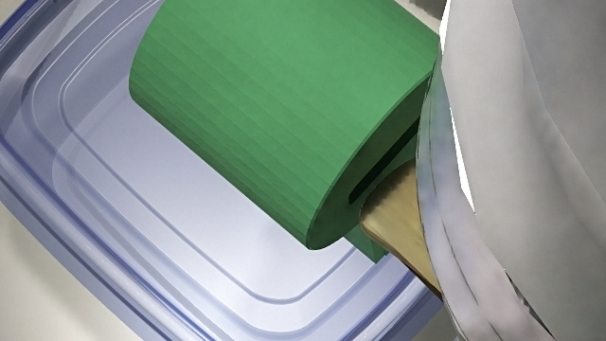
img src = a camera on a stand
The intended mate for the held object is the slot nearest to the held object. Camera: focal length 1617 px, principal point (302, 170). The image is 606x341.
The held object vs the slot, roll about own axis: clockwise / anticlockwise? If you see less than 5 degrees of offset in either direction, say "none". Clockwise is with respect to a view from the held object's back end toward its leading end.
none
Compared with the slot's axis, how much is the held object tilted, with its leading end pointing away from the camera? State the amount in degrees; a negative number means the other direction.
8.4
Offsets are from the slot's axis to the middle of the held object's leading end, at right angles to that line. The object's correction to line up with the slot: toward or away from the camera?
Toward
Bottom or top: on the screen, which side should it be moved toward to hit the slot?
top
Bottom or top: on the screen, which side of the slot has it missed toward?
bottom
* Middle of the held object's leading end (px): (387, 178)
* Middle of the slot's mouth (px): (390, 155)
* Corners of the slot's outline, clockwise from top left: (431, 103), (430, 118), (349, 207), (348, 194)
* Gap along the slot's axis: 2 mm
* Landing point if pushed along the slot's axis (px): (380, 172)
